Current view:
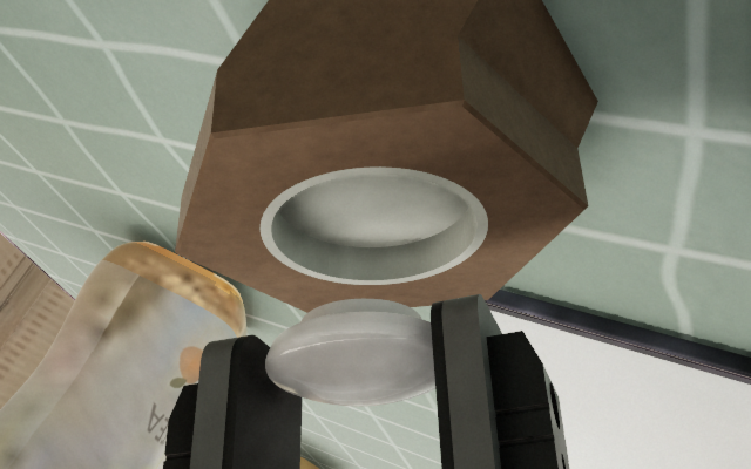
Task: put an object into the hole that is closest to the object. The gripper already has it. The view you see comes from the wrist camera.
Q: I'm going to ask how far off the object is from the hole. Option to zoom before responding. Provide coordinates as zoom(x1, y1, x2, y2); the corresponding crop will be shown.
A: zoom(180, 60, 550, 430)
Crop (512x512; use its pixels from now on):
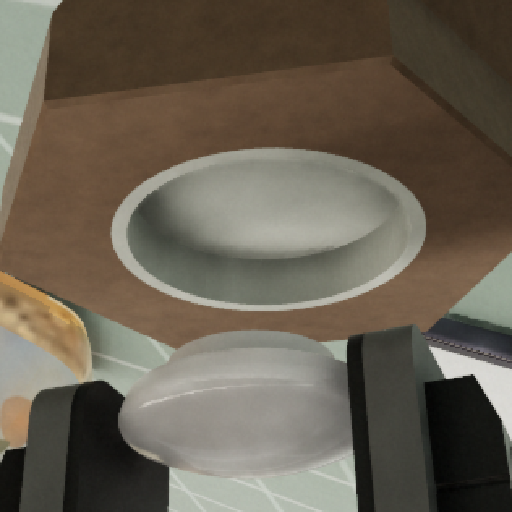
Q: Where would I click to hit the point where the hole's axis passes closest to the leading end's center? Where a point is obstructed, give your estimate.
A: (272, 360)
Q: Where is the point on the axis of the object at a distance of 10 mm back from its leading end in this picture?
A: (253, 450)
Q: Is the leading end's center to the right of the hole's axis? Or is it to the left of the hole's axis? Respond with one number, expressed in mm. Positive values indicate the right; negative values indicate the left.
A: -2.4
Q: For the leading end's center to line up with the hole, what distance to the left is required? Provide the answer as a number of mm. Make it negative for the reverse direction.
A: -2.4
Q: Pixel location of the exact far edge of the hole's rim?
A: (269, 304)
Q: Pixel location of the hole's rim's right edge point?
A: (410, 236)
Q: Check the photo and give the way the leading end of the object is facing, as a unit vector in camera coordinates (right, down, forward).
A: [-0.03, -0.86, 0.50]
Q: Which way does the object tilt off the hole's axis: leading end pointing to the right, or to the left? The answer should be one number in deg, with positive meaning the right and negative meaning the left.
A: -0.5
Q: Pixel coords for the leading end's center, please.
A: (251, 366)
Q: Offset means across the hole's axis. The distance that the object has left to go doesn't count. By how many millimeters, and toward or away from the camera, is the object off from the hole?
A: 1.6 mm away from the camera.
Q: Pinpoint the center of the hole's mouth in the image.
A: (268, 239)
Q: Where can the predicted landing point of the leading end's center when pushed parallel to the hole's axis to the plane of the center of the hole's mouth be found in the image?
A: (249, 246)
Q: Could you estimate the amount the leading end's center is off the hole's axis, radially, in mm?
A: 2.9 mm
